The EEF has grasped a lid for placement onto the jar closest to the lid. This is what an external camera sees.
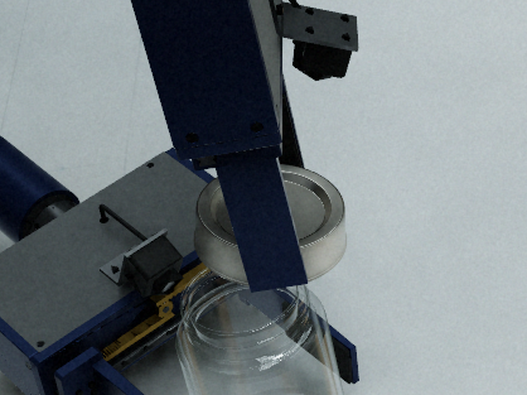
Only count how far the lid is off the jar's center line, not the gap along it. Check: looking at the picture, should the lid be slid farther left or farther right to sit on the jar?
Farther left
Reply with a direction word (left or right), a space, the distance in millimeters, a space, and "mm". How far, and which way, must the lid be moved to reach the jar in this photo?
left 19.5 mm
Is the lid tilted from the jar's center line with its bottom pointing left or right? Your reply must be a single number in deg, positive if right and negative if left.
-11
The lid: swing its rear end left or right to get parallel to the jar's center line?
left
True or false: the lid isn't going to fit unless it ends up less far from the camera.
True
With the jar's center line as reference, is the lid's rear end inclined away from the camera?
no
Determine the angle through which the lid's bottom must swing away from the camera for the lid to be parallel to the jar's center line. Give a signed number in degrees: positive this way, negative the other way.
-3
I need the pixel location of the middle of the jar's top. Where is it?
[241, 292]
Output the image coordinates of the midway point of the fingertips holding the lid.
[279, 229]
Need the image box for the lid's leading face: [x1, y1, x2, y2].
[194, 194, 346, 289]
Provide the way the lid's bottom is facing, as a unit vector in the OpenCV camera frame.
[0.00, 0.79, 0.61]
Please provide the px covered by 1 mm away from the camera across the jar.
1.3
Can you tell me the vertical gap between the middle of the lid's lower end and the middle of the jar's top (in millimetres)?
15.7 mm
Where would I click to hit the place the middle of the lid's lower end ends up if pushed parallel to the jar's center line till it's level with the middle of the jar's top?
[276, 265]
